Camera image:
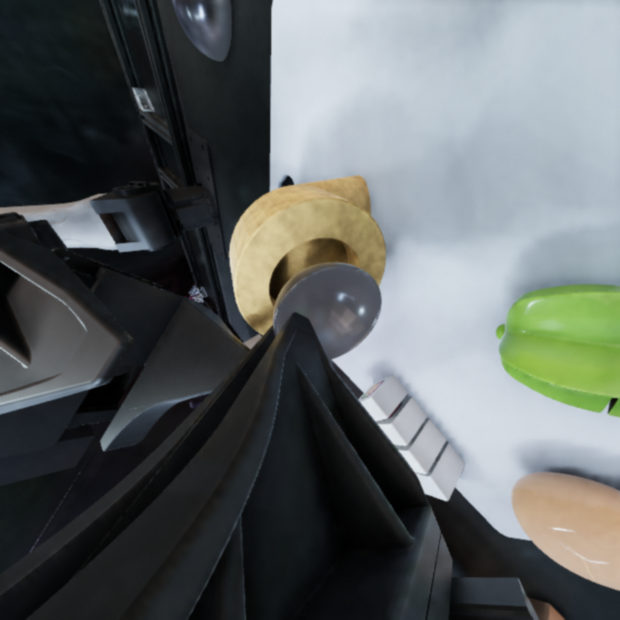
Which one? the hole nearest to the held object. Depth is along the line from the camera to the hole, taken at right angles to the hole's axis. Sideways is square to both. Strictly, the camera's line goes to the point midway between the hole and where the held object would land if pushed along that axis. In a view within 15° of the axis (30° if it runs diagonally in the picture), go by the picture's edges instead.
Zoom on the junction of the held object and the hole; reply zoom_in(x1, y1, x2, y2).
zoom_in(250, 220, 430, 400)
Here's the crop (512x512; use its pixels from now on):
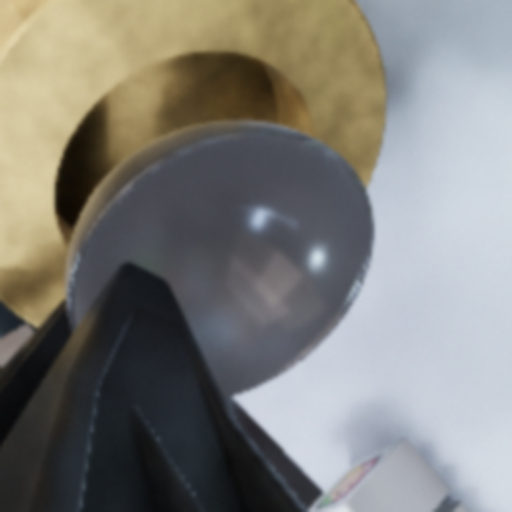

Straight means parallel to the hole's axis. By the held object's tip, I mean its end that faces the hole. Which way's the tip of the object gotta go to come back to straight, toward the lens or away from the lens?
Toward

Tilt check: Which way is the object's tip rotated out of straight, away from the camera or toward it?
The tip is rotated 5.1° away from the camera.

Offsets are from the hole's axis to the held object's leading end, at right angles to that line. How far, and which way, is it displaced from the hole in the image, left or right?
4.6 mm left

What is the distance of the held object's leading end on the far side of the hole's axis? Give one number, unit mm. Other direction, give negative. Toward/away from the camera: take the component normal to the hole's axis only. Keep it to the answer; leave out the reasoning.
+1.8
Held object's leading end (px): (178, 208)
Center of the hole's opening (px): (192, 186)
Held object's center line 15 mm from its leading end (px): (205, 248)
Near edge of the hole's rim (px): (120, 79)
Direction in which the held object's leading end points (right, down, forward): [-0.31, -0.53, 0.79]
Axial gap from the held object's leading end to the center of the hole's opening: 0.7 mm
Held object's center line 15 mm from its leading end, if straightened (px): (208, 253)
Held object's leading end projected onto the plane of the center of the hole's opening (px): (177, 206)
